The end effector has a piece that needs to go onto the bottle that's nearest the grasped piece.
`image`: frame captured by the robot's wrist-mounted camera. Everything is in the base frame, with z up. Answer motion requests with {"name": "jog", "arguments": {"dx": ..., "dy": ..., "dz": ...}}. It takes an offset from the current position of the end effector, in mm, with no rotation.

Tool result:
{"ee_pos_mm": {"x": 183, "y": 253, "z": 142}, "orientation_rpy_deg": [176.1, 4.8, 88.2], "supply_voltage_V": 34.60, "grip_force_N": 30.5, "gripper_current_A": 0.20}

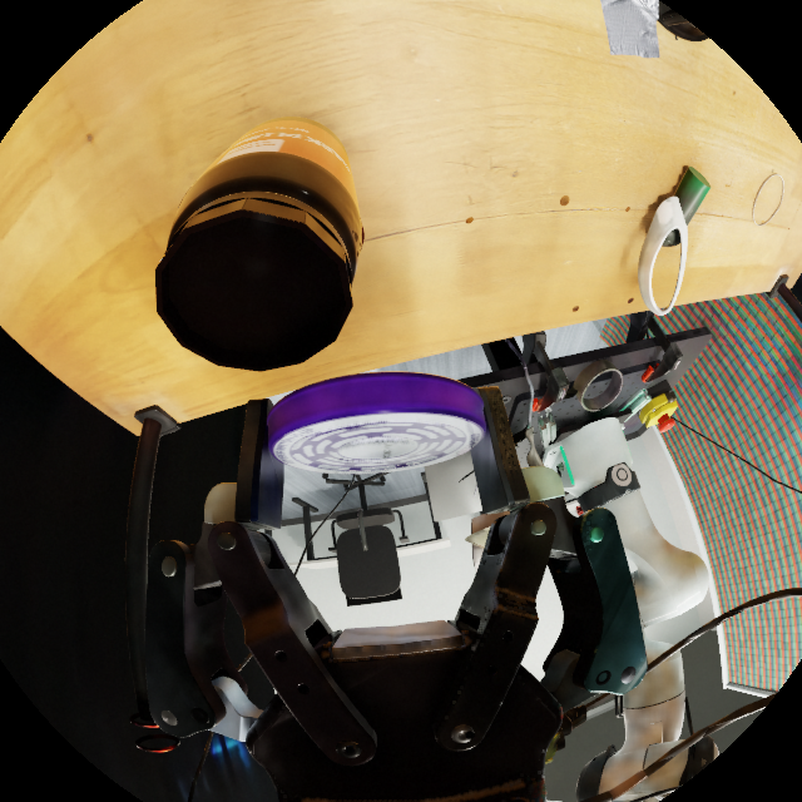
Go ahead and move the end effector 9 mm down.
{"name": "jog", "arguments": {"dx": 0, "dy": 0, "dz": -9}}

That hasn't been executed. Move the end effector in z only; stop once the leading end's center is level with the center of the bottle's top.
{"name": "jog", "arguments": {"dx": 0, "dy": 0, "dz": -25}}
